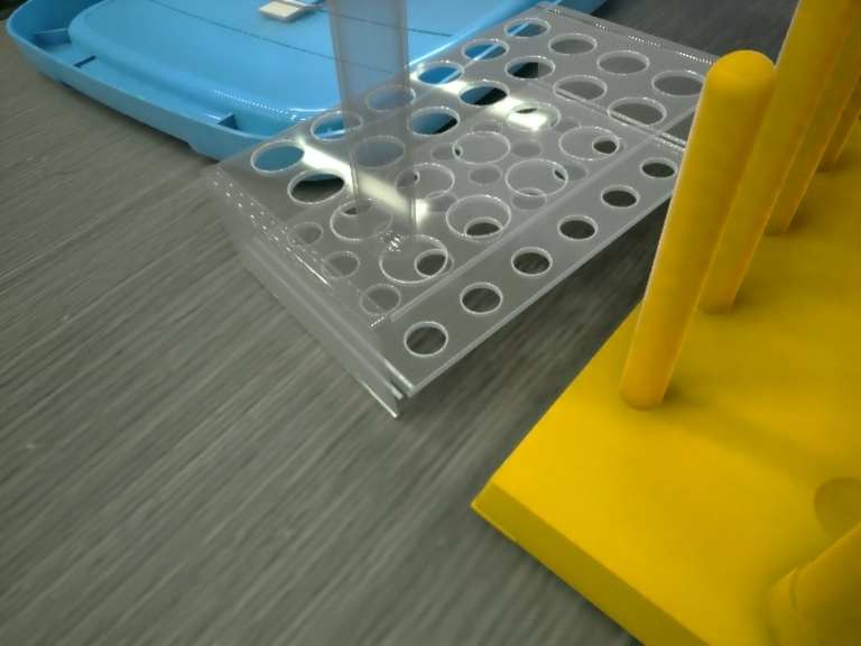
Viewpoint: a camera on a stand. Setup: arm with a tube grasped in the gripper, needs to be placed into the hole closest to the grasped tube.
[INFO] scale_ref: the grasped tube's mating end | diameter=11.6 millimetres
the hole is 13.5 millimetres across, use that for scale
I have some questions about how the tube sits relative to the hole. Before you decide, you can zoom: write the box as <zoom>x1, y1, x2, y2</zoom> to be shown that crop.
<zoom>230, 20, 550, 340</zoom>
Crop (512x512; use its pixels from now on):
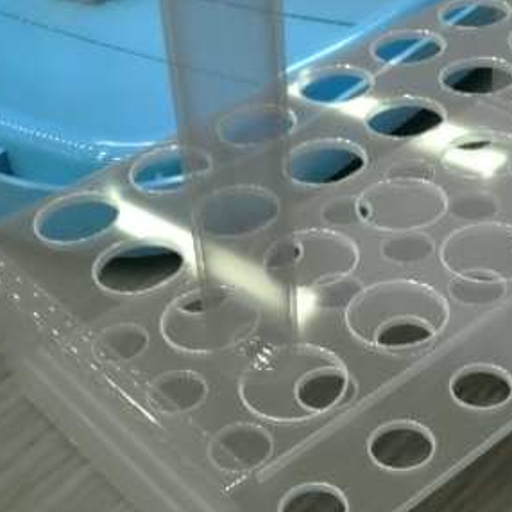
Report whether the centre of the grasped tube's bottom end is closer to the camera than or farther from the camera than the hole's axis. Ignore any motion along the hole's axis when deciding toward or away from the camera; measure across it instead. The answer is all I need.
farther
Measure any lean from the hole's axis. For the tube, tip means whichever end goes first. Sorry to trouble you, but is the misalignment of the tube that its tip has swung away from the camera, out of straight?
No
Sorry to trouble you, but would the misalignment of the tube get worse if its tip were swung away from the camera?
No
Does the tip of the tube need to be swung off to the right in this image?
Yes.
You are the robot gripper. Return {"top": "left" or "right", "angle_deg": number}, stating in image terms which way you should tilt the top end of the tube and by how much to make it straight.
{"top": "left", "angle_deg": 4}
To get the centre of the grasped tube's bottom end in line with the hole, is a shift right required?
yes
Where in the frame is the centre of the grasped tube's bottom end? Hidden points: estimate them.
(256, 374)
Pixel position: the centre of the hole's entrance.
(293, 380)
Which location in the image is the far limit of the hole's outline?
(286, 346)
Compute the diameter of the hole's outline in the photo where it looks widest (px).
104 px
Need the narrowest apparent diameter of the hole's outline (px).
71 px
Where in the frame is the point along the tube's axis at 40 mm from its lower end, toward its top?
(227, 63)
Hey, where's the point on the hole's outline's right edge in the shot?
(344, 371)
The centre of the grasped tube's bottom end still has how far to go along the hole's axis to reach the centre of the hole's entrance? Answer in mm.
1.0 mm
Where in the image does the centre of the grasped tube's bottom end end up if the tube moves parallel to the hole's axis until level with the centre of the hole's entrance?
(257, 379)
